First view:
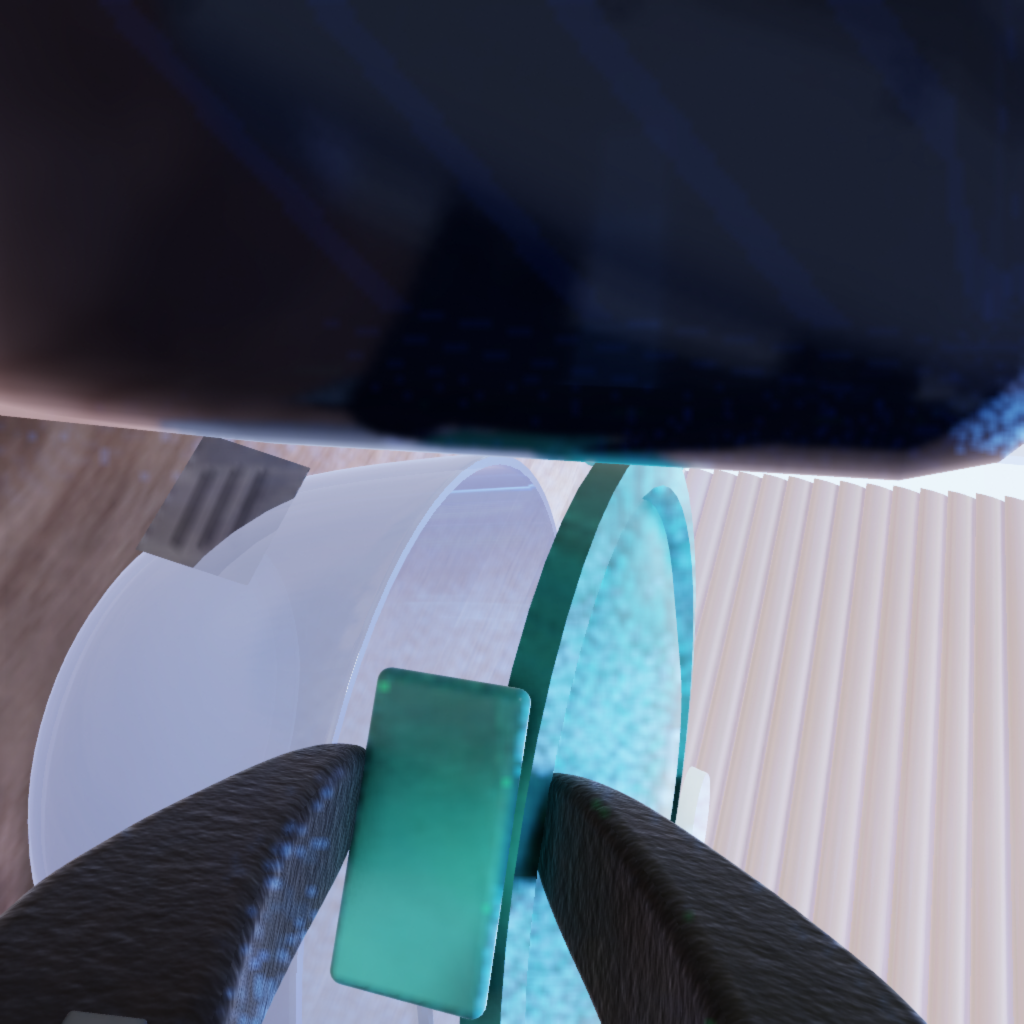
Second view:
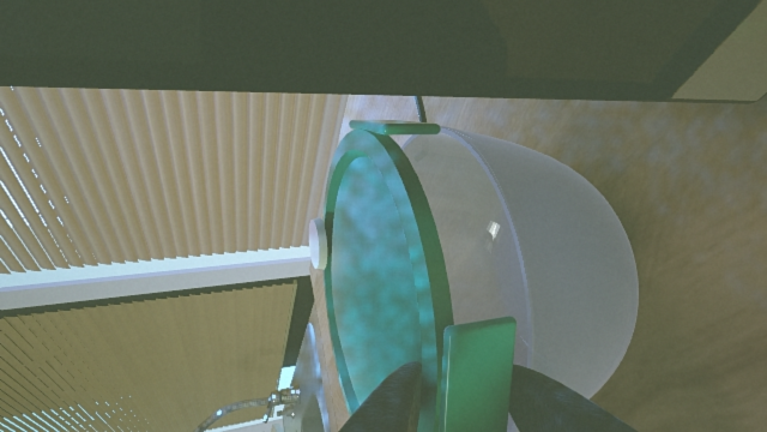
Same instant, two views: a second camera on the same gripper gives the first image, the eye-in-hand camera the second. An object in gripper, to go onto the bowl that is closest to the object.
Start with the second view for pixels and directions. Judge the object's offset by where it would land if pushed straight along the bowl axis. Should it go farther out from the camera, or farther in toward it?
Farther in toward the camera, 7 mm.
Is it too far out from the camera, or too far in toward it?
Too far out from the camera, 7 mm.
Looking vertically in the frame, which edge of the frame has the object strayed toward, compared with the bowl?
The bottom edge
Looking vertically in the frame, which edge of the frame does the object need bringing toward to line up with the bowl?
The top edge
